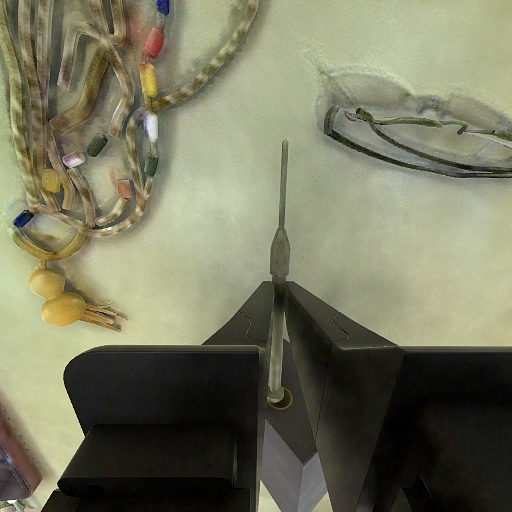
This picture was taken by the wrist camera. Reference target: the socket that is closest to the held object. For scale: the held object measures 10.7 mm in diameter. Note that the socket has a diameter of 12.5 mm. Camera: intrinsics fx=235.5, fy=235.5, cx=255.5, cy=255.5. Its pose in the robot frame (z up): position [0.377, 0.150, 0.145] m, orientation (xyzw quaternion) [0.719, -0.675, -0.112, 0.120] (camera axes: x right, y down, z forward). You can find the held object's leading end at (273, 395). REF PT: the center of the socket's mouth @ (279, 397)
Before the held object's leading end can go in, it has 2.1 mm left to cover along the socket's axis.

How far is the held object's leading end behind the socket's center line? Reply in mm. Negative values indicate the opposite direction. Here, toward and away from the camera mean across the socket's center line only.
-1.6
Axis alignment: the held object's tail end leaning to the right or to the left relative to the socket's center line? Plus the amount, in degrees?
Left, 1°
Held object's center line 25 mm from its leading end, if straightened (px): (276, 357)
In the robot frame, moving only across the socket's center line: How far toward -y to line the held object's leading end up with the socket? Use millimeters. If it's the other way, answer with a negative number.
+3.1
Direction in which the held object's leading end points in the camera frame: [-0.01, 0.95, 0.32]
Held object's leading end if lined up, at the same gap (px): (279, 394)
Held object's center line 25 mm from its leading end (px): (275, 357)
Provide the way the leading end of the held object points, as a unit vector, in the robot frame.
[-1.00, -0.05, 0.00]
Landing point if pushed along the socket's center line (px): (273, 398)
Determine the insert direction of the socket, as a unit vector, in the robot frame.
[-1.00, -0.04, 0.00]
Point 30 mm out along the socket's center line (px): (282, 351)
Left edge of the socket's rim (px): (267, 395)
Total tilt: 1°
